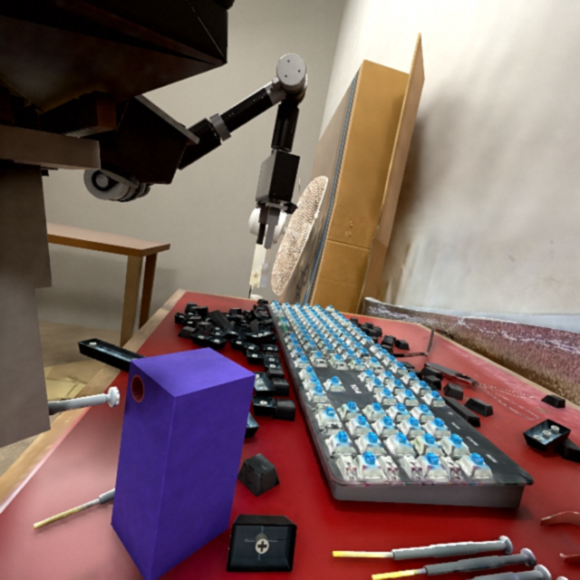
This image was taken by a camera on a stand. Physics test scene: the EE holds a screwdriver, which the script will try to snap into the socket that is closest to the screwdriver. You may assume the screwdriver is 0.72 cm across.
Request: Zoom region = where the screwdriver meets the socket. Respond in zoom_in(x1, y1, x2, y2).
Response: zoom_in(60, 330, 180, 450)
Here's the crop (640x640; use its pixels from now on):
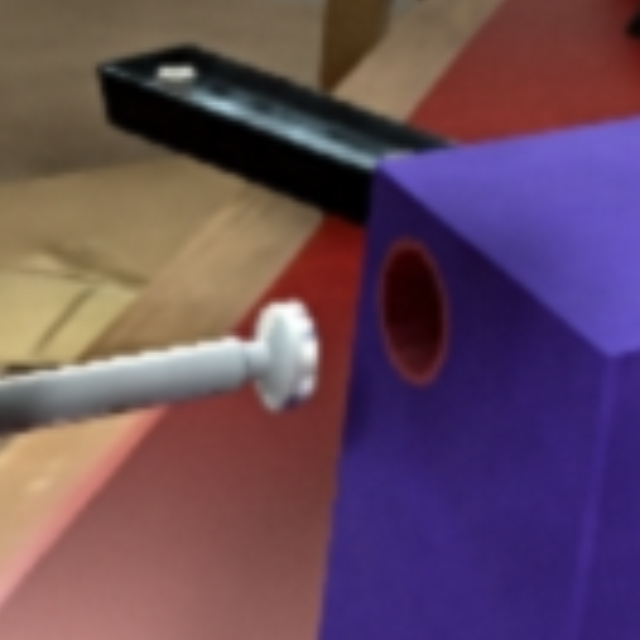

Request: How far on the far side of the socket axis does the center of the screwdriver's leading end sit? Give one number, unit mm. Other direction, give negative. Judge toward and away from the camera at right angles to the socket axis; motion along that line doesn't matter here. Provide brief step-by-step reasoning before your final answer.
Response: Leading end at (302,352), socket at (412,311)
Gap along the axis ≈ 6.5 mm
Pushed straight in, it lands at (394,330)
Its miss has a component of 20.8 px away from the camera
Scale that way ≈ 6.36 px/mm
Offset = 20.8 / 6.36 = 3.3 mm
Answer: 3.3

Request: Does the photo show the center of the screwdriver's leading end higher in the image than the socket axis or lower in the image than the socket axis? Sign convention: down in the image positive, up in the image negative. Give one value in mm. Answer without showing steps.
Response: 1.1

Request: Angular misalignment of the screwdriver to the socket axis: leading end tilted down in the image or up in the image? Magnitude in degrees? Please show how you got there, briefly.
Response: Leading end at (302,352)
10 mm back along its center line: (144,381)
If it were straight, that would be at (146,389)
The difference has a component of 8.5 px up in the image
At about 15.36 px/mm, that's 8.5 / 15.36 = 0.6 mm
Its back end leans asin(0.6 / 10) = 3° that way, so its leading end points down in the image
Answer: down, 3°
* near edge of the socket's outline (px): (441,303)
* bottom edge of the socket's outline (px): (421,375)
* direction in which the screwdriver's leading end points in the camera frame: [0.66, 0.05, 0.75]
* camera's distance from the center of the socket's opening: 14.6 cm
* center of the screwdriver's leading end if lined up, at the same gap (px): (319,332)
